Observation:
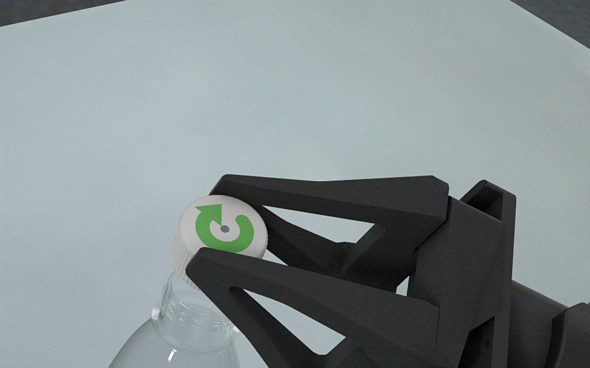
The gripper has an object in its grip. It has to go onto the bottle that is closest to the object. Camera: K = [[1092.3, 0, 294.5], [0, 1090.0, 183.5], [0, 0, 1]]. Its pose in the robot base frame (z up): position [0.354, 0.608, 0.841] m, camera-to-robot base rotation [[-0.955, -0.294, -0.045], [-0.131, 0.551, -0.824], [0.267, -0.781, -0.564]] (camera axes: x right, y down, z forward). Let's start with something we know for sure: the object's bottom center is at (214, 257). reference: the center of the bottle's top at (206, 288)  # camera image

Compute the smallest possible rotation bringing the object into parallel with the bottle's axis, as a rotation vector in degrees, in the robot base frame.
[13, 2, 0]
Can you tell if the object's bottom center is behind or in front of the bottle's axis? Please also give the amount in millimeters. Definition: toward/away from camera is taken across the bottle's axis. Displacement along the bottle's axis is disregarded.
0.6 mm behind
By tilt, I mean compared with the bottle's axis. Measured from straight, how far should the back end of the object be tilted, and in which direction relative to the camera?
13°, away from the camera
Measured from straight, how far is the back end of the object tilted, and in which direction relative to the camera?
13°, toward the camera
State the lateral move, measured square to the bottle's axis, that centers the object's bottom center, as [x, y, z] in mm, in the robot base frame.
[-0.4, 0.6, 0.0]
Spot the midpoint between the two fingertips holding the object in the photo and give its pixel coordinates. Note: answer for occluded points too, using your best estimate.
(204, 222)
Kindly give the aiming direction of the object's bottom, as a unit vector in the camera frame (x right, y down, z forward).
[-0.26, 0.62, 0.74]
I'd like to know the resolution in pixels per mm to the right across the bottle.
2.8
